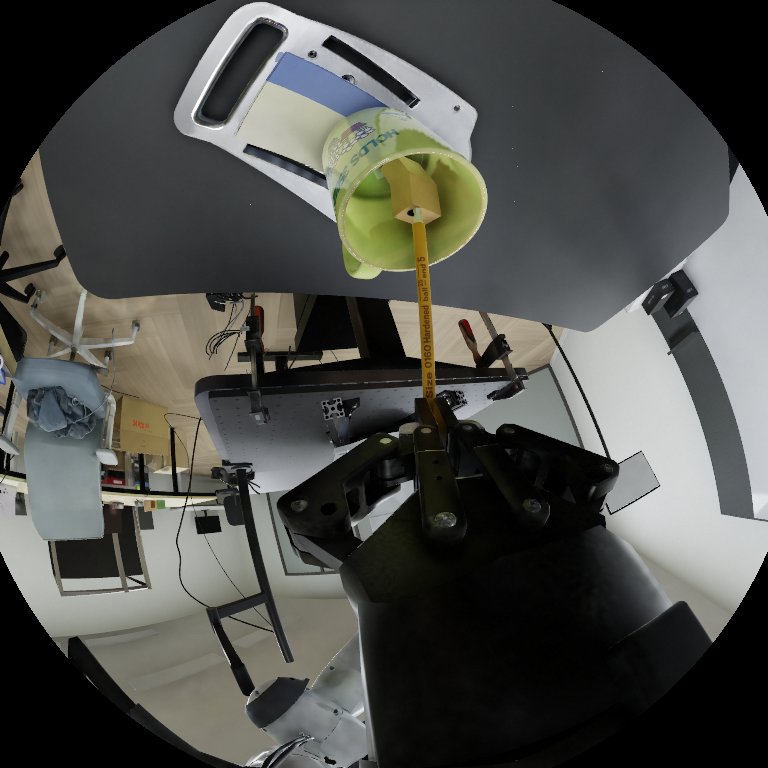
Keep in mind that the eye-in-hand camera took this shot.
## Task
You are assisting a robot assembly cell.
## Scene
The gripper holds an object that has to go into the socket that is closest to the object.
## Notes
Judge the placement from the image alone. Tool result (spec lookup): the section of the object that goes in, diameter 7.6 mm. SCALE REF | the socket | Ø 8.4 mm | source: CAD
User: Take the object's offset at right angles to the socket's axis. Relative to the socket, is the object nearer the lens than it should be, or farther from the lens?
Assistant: Nearer
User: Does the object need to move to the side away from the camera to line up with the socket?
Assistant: Yes
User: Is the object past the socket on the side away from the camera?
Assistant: No
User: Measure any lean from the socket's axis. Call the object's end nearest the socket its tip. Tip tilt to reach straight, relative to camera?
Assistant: 6° away from the camera.
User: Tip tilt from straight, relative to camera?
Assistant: 6° toward the camera.
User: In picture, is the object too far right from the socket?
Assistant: Yes
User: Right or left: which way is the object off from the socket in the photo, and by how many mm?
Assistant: Right, 2.0 mm
